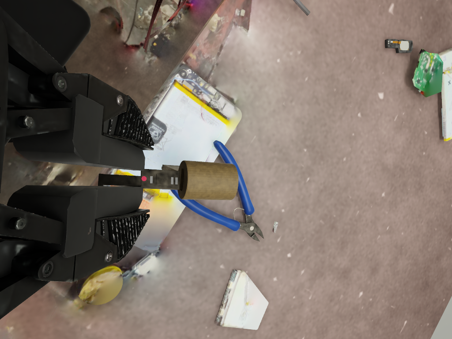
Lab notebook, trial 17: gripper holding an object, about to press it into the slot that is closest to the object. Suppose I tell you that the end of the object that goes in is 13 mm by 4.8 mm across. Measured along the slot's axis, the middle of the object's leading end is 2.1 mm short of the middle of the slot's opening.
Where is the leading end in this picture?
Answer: (179, 180)
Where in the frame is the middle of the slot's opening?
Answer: (182, 179)
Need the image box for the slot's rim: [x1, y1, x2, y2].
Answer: [179, 168, 184, 191]
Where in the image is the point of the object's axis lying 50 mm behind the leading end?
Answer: (102, 176)
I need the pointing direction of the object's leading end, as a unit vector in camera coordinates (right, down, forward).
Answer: [0.94, 0.06, 0.34]
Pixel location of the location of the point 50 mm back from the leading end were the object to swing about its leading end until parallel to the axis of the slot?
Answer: (101, 177)
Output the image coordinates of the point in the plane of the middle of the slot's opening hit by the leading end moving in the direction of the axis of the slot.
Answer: (182, 180)
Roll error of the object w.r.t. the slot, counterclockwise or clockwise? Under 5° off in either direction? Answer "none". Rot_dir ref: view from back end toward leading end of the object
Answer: Counterclockwise
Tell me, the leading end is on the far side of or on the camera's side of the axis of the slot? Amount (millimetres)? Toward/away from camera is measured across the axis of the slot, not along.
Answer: Can't tell exactly from this view: somewhere between 4 mm to the camera's side and 7 mm to the far side. I'd look again from closer, or from another side.
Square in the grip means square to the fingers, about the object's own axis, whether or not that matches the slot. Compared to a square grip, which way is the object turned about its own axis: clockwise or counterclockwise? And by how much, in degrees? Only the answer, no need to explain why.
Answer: Counterclockwise, 14°
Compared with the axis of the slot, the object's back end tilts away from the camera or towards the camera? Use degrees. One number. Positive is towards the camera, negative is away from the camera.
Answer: -4
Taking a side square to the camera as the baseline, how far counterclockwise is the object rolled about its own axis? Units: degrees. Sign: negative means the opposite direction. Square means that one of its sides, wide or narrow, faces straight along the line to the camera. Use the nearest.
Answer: 14
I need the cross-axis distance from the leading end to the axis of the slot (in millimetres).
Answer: 1 mm
